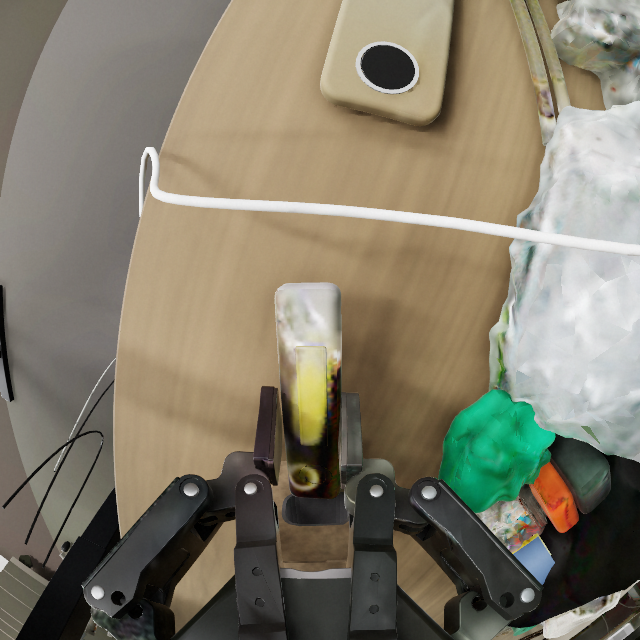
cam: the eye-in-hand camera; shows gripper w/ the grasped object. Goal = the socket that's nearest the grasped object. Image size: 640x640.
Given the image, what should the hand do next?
Shift the grasped object 9.2 mm toward the camera. Then push it straight in.
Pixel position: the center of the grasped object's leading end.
(315, 492)
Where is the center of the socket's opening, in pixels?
(317, 508)
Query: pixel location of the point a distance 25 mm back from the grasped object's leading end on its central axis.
(313, 454)
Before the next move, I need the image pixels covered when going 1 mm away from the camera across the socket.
1.4
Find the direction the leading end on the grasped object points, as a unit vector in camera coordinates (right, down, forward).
[0.02, 0.97, 0.23]
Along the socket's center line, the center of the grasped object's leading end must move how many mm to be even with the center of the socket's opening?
2.3 mm
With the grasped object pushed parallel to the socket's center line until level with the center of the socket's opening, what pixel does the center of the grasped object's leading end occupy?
(315, 495)
